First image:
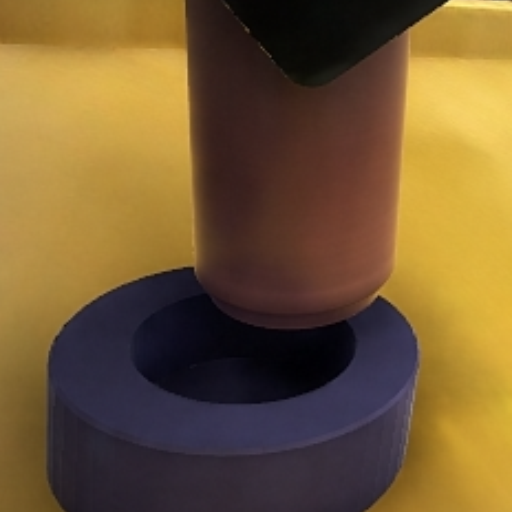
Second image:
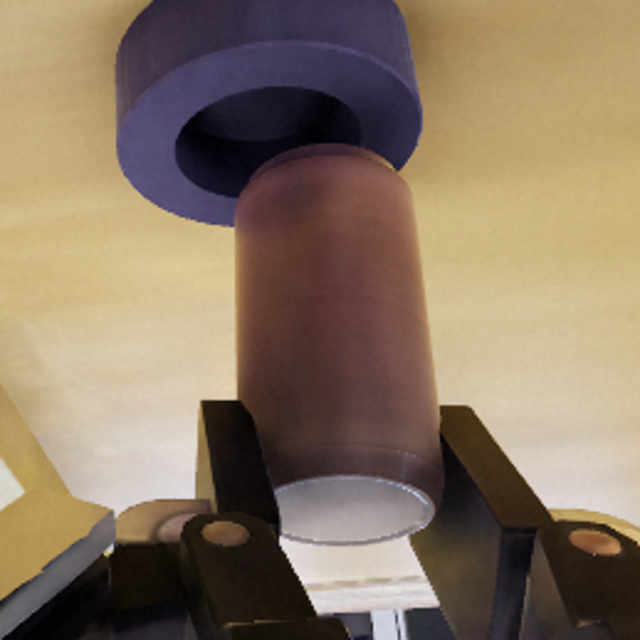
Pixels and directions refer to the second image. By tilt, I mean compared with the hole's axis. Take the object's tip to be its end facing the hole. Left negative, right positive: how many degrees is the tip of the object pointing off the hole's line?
3°

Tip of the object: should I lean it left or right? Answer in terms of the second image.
Left.

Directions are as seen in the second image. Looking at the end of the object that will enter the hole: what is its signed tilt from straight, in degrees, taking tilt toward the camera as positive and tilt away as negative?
-5°

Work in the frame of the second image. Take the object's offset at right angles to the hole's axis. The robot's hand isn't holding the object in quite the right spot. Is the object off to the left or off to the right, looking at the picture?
It's off to the right.

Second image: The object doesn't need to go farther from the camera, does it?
No, it doesn't.
